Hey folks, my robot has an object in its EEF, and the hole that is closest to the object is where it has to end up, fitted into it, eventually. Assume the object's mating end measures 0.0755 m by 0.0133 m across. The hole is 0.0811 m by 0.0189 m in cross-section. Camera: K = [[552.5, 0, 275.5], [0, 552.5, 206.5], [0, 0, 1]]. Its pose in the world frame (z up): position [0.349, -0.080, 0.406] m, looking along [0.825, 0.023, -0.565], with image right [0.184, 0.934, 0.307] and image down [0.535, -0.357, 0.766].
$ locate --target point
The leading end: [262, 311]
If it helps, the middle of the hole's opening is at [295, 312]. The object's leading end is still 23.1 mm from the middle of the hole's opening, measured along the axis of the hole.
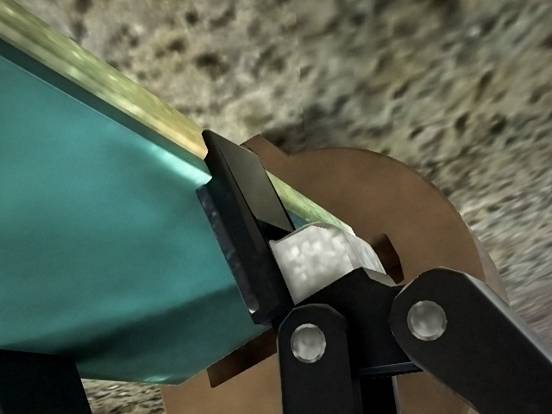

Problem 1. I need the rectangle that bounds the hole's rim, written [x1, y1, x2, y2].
[200, 233, 403, 387]
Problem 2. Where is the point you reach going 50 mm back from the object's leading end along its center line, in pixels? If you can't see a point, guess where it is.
[146, 277]
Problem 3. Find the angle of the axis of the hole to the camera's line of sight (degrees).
32 degrees
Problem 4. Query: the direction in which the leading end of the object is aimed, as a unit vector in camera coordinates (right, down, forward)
[0.53, 0.30, 0.79]
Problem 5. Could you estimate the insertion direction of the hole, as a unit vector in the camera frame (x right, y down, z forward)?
[0.52, 0.36, 0.77]
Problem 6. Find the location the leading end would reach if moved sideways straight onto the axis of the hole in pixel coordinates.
[258, 296]
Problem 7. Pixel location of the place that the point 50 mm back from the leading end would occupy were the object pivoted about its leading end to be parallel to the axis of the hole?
[148, 265]
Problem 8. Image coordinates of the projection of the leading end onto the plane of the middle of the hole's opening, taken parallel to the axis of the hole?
[299, 325]
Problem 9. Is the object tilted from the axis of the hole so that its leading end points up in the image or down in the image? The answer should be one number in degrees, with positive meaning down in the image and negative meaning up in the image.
-3
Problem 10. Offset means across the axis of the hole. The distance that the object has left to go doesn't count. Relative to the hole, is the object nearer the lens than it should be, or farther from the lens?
Nearer
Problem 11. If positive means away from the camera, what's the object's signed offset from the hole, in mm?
-3.4 mm
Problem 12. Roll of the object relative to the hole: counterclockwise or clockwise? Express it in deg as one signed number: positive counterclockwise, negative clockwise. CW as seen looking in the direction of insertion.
1
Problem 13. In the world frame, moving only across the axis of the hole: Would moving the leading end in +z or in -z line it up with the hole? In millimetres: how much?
-z, 5.0 mm
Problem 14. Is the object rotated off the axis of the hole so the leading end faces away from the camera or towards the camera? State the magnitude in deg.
Away, 1 degree
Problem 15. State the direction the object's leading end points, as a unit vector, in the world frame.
[0.91, 0.40, -0.05]
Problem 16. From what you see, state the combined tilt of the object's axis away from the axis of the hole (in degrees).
4 degrees
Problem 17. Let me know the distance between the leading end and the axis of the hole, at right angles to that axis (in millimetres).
5.1 mm
